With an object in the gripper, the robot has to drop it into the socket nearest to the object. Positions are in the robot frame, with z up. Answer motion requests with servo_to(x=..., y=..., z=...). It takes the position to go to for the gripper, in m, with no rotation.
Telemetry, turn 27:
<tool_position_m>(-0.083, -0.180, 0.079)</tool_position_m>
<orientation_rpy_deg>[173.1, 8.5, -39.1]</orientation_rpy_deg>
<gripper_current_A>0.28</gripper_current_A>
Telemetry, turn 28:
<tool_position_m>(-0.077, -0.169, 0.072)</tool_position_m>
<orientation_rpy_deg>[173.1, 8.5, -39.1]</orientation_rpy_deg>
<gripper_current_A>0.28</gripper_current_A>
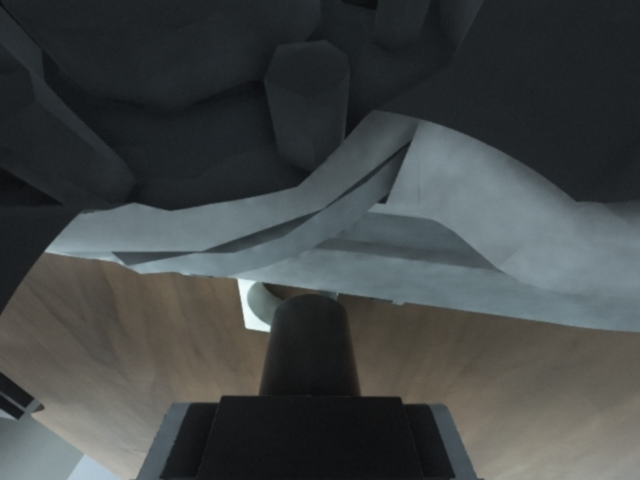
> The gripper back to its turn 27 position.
servo_to(x=-0.083, y=-0.180, z=0.079)
